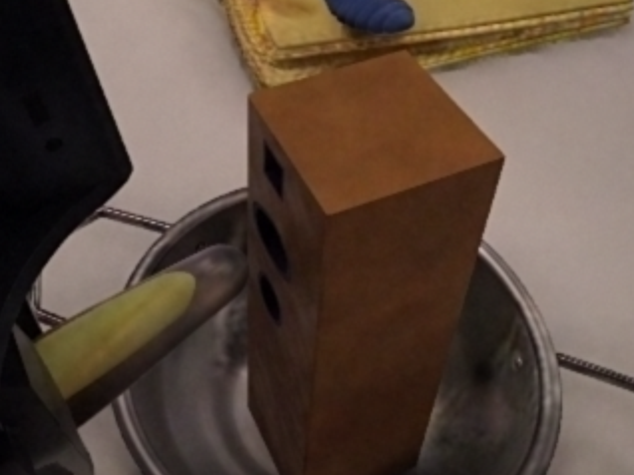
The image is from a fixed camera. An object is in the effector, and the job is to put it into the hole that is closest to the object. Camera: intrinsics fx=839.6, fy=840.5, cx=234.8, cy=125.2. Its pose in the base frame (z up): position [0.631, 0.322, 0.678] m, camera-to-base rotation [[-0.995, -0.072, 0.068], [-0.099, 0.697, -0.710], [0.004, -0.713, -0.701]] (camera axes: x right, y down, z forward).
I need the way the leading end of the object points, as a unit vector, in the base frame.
[-0.80, -0.47, 0.37]
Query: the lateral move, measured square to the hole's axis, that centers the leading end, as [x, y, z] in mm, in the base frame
[0.1, -0.2, 2.1]
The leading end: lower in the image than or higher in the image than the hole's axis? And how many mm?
Lower, 1 mm
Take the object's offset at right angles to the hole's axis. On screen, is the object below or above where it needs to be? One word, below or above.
below
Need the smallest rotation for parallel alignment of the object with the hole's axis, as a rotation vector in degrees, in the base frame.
[10, -19, -2]
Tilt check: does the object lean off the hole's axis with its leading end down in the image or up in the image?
Up
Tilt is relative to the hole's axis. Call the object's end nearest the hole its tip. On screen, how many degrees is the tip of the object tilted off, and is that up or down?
13.6°, up
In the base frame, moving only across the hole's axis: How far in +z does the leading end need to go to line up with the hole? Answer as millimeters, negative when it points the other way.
2
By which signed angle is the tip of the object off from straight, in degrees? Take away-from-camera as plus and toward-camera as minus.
-16.9°
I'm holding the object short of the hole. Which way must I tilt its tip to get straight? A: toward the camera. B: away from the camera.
B
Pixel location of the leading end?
[246, 256]
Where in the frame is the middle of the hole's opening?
[271, 239]
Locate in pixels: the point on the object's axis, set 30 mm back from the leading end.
[101, 347]
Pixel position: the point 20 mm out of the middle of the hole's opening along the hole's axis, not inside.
[163, 275]
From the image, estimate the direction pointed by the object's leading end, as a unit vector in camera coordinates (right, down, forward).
[0.85, -0.53, 0.02]
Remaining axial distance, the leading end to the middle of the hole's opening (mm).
5 mm
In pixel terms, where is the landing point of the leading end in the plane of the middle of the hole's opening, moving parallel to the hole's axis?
[271, 247]
